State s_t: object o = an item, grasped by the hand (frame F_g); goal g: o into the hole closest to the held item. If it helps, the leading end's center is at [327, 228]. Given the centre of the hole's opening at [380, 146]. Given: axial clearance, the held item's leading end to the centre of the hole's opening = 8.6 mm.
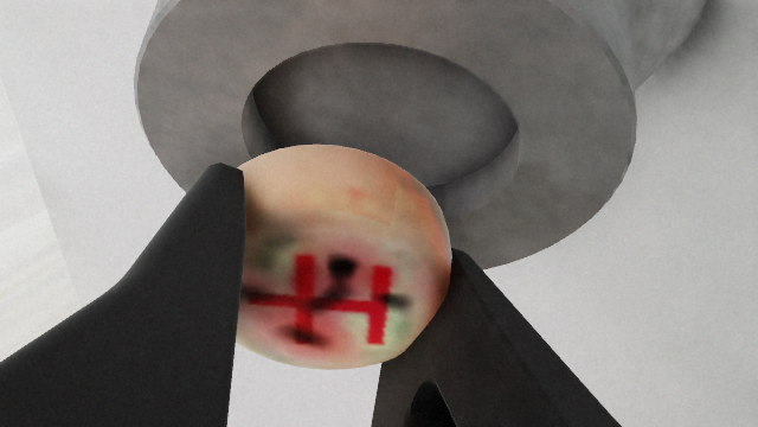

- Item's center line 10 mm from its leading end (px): [319, 299]
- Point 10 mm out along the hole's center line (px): [369, 219]
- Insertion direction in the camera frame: [0.11, -0.81, 0.58]
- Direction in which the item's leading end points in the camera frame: [0.04, -0.70, 0.71]
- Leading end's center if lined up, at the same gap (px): [371, 208]
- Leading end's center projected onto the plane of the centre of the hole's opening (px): [338, 167]
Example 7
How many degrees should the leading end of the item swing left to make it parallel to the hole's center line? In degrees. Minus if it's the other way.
-2.8
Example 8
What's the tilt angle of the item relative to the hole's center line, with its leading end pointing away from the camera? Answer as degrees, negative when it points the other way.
9.7
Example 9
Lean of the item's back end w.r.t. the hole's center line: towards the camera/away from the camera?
Towards
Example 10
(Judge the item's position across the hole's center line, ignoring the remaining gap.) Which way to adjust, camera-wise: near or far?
Near.
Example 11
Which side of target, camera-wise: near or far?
Far.
